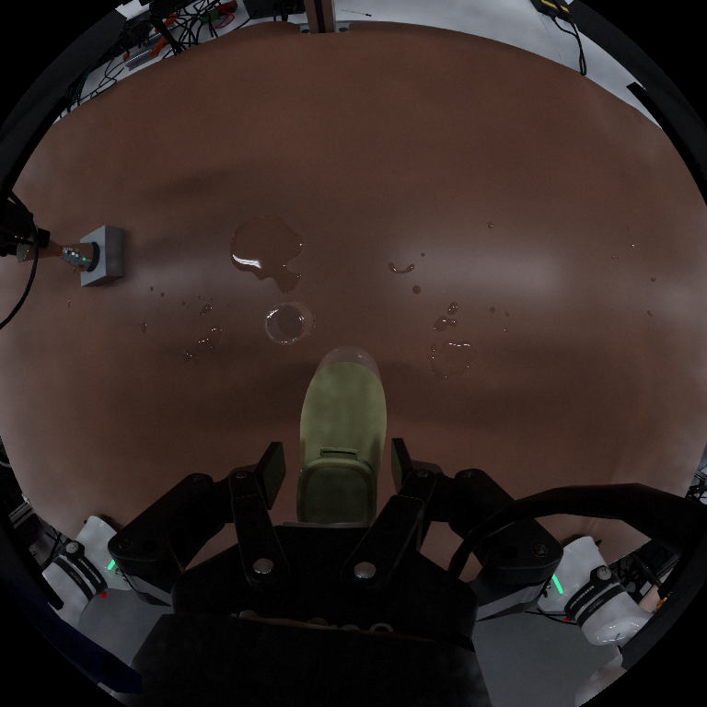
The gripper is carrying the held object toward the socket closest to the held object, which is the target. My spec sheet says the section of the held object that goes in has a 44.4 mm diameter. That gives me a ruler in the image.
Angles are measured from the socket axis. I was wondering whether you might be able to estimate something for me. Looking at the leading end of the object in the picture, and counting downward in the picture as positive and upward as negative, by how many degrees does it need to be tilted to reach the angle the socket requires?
-6°
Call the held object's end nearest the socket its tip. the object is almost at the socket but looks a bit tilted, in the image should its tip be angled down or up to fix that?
its tip should be angled up.
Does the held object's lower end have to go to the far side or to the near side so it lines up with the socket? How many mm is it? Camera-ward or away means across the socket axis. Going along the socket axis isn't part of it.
Can't tell exactly from this view: somewhere between 8.0 mm to the near side and 4.0 mm to the far side. A closer look or another angle would help.
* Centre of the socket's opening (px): [91, 256]
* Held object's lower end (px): [85, 257]
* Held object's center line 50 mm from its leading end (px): [60, 251]
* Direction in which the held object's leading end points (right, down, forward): [0.00, -0.08, 1.00]
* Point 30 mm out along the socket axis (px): [76, 255]
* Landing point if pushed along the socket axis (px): [89, 257]
